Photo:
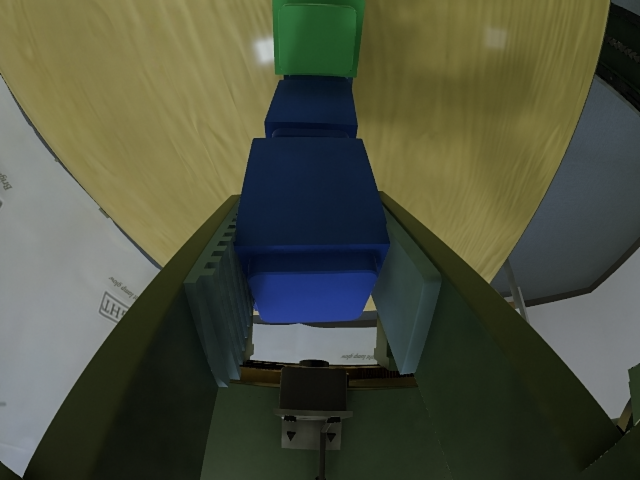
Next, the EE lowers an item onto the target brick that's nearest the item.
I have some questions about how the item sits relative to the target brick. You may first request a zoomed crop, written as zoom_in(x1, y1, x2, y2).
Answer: zoom_in(100, 30, 430, 360)
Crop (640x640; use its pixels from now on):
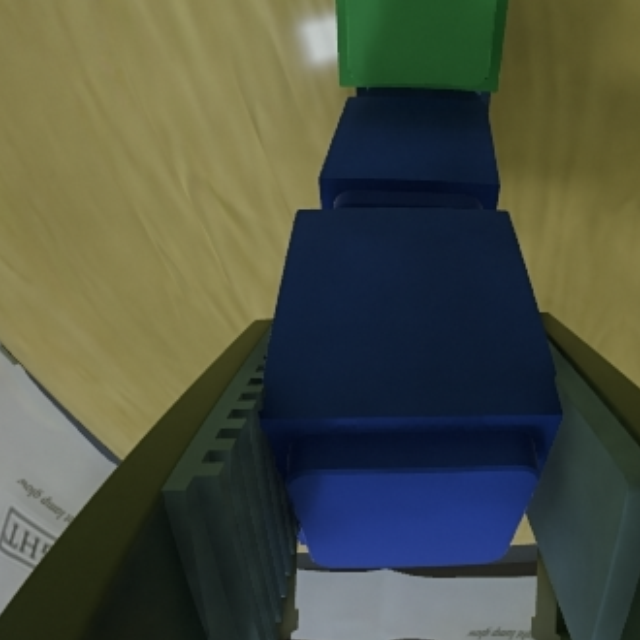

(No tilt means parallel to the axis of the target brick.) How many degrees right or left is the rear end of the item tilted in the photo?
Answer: 4° right.

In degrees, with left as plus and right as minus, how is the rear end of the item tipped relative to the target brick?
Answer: -4°

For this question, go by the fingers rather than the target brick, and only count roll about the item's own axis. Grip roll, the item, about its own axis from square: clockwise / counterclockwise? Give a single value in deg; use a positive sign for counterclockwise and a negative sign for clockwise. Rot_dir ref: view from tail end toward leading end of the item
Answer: -1

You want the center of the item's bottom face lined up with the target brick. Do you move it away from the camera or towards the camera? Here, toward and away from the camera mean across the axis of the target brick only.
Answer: Away

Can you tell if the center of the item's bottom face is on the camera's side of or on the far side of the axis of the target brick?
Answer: Camera's side

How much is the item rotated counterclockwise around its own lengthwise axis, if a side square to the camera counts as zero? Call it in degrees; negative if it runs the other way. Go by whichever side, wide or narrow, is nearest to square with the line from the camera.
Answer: -3

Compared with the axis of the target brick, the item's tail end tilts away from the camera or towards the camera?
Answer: Towards

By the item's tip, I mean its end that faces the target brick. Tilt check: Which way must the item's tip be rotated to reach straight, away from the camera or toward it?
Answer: The tip must be rotated 2° toward the camera.
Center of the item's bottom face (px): [400, 287]
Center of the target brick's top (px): [405, 265]
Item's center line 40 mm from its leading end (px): [410, 504]
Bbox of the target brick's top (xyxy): [328, 203, 487, 319]
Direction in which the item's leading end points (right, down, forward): [-0.06, -0.79, 0.60]
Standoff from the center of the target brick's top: 10.6 mm
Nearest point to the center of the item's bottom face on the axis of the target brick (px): [403, 304]
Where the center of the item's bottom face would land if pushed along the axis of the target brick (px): [404, 249]
